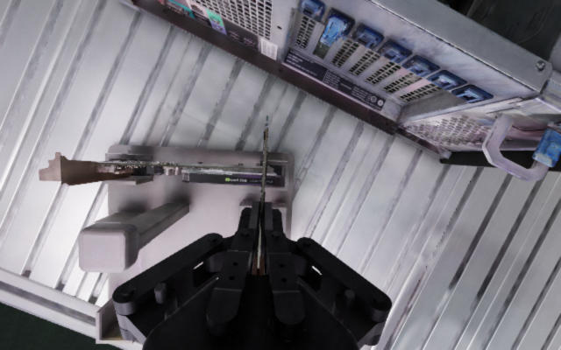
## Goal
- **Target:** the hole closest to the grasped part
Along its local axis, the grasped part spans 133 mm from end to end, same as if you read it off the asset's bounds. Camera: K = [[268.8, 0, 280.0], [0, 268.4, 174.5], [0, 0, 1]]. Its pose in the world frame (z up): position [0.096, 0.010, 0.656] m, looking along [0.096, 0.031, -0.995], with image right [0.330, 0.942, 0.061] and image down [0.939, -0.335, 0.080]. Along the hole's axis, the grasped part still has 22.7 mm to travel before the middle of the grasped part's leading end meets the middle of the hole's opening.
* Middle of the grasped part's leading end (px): (258, 253)
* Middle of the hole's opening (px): (257, 271)
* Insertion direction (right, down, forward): [-0.07, 0.93, 0.36]
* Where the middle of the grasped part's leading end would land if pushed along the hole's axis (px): (257, 272)
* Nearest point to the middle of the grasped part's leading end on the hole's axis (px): (259, 251)
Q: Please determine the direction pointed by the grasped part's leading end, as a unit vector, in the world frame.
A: [0.75, -0.32, -0.57]
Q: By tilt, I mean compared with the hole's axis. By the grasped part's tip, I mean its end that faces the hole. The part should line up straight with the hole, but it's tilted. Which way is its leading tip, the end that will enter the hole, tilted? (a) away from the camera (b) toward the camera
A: a
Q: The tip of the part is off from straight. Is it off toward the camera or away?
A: away
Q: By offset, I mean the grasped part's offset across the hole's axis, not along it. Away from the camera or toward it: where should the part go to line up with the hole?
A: Away from it
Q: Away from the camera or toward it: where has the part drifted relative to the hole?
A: Toward it
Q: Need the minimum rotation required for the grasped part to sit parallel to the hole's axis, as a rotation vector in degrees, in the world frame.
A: [-7, -17, 0]
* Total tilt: 18°
